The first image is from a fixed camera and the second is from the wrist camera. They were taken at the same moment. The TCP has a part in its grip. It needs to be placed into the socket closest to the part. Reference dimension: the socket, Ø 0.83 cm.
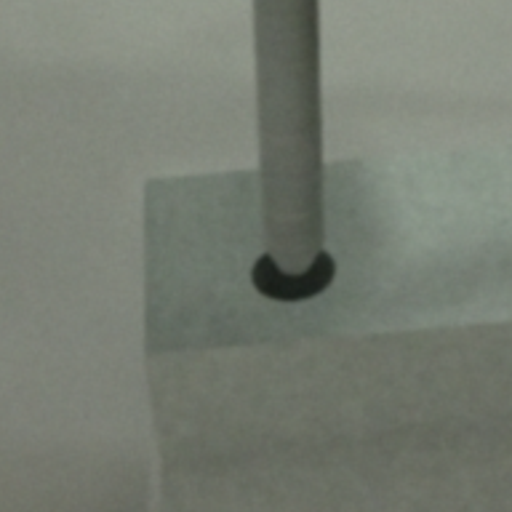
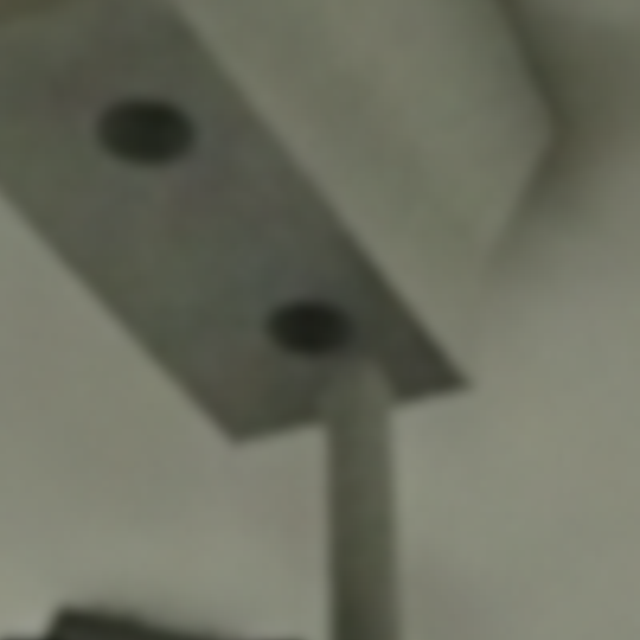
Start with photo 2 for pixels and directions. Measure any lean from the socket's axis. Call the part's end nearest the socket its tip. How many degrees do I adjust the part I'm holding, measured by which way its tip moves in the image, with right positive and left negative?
4°

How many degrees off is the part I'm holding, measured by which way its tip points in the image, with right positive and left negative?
-4°

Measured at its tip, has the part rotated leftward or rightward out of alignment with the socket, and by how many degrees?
Leftward, 4°

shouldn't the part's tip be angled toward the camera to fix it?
yes

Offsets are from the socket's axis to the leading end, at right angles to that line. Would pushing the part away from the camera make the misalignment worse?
No

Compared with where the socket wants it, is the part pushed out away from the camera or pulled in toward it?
Pulled in

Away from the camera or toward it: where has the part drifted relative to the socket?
Toward it

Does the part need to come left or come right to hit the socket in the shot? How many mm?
Left, 4.3 mm
